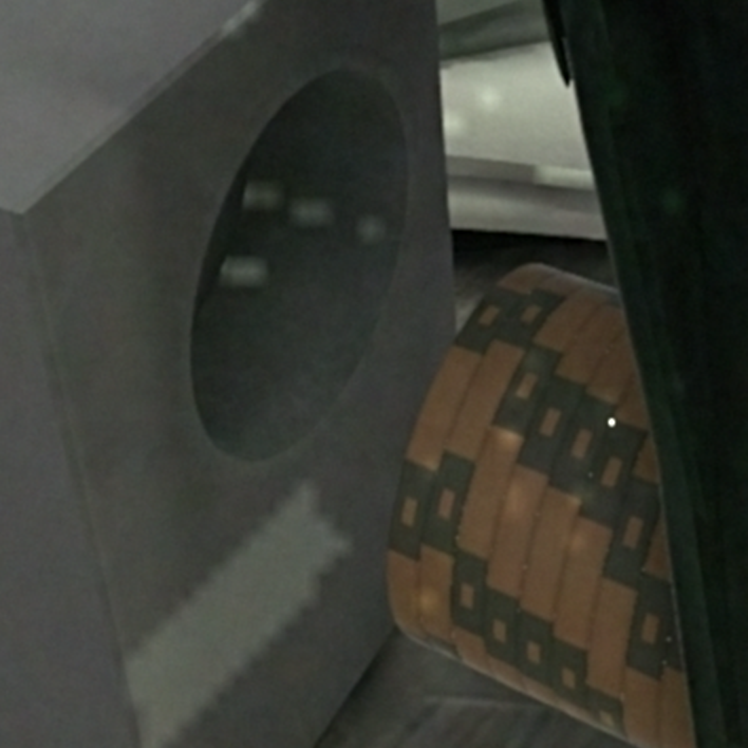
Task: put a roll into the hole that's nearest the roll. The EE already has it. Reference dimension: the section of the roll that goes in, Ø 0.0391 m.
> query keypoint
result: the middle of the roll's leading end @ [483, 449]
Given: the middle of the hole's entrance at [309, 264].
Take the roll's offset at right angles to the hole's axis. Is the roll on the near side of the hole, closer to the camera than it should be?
No
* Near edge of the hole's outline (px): [214, 223]
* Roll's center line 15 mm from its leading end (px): [622, 505]
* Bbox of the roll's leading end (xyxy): [385, 264, 566, 638]
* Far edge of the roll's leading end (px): [542, 465]
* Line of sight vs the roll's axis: 70°
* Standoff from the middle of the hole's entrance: 0.0220 m
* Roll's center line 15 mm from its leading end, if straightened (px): [623, 503]
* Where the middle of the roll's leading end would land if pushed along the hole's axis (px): [300, 379]
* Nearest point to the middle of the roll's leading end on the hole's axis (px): [497, 328]
